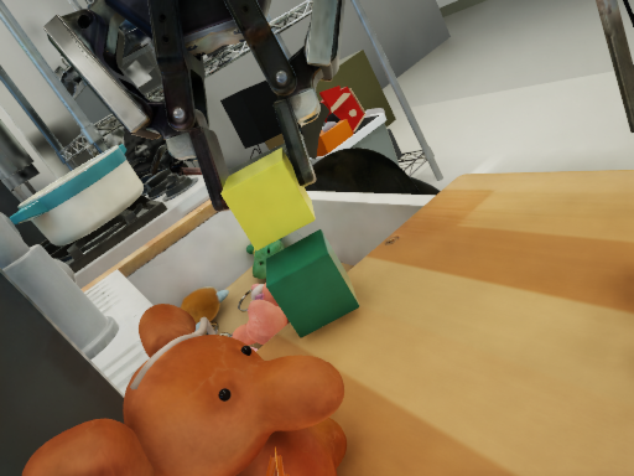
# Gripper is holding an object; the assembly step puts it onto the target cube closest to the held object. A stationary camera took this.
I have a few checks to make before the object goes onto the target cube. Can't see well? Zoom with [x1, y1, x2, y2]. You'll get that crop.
[180, 120, 380, 320]
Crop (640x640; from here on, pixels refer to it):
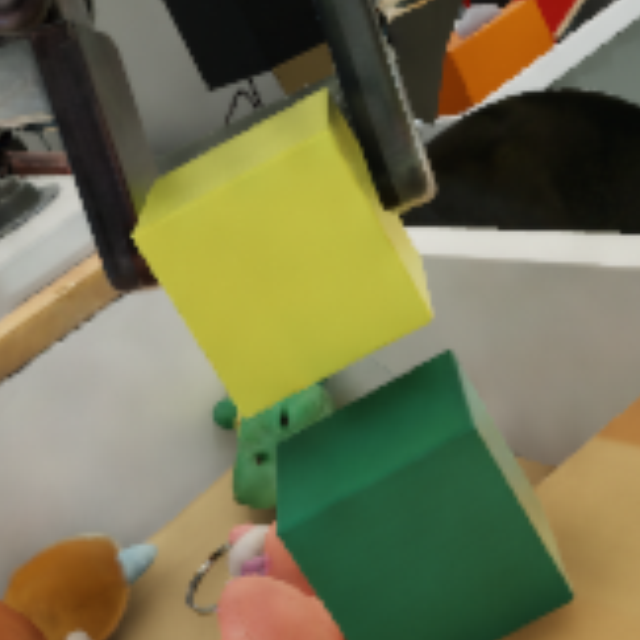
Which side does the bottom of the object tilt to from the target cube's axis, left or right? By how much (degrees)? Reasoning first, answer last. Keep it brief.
Bottom at [338, 336]
20 mm back along its center line: [267, 216]
If it were straight, that would be at [266, 217]
The difference has a component of 2.6 px right
At about 7.27 px/mm, that's 2.6 / 7.27 = 0.4 mm
Its back end leans asin(0.4 / 20) = 1° that way, so its bottom points left
=> Left, 1°
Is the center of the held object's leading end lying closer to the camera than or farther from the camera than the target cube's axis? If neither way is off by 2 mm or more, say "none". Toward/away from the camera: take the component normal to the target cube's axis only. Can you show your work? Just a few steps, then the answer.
Bottom at [338, 336], target cube at [367, 434]
Gap along the axis ≈ 8.3 mm
Pushed straight on, it lands at [367, 383]
Its miss has a component of 43.4 px farther from the camera
Scale that way ≈ 2.53 px/mm
Offset = 43.4 / 2.53 = 17.2 mm
=> Farther
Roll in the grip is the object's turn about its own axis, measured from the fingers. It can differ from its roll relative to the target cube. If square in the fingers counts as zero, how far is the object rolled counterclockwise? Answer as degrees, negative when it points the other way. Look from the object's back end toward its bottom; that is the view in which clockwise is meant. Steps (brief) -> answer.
Across its bottom, its midline runs from [249, 383] to [428, 288]
Square in the fingers, that would run from [249, 381] to [428, 290]
So it's rolled about 2° counterclockwise
=> +2
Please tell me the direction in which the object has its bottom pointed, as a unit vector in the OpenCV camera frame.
[0.46, 0.82, 0.34]
